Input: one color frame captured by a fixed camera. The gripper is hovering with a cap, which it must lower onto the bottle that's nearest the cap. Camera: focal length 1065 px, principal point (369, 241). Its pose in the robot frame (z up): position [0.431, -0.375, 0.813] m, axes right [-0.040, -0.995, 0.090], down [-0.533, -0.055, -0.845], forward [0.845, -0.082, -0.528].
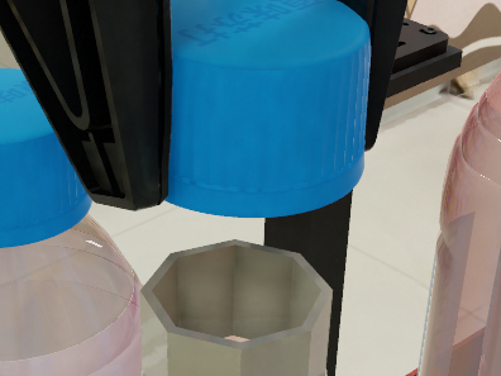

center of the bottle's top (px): (237, 290)
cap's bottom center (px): (246, 157)
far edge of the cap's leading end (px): (248, 107)
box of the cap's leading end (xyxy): [125, 107, 364, 218]
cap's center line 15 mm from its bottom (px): (249, 51)
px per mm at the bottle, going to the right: 7.5
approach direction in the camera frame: [-0.09, 0.84, 0.53]
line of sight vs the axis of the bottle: 55 degrees

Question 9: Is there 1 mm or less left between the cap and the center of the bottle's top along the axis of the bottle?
no
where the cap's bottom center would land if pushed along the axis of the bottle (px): (243, 258)

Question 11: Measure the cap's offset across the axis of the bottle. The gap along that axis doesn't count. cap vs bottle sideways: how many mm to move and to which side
0.6 mm, left

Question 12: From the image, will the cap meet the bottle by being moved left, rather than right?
Yes

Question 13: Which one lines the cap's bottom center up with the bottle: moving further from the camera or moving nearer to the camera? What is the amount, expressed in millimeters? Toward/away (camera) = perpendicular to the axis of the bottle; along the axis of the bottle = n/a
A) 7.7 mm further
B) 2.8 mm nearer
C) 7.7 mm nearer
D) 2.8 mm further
C

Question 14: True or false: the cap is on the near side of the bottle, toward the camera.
False

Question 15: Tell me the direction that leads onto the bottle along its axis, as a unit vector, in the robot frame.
[0.00, 0.00, -1.00]

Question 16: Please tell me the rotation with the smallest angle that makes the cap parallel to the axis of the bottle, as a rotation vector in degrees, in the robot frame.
[0, 0, 0]

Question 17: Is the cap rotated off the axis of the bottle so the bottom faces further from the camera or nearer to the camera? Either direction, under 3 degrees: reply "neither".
neither

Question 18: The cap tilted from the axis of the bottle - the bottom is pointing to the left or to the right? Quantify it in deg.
0 degrees

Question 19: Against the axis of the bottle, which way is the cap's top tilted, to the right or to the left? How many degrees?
0 degrees

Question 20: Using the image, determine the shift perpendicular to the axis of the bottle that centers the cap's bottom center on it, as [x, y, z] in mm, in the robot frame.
[-7.7, 0.3, 0.0]
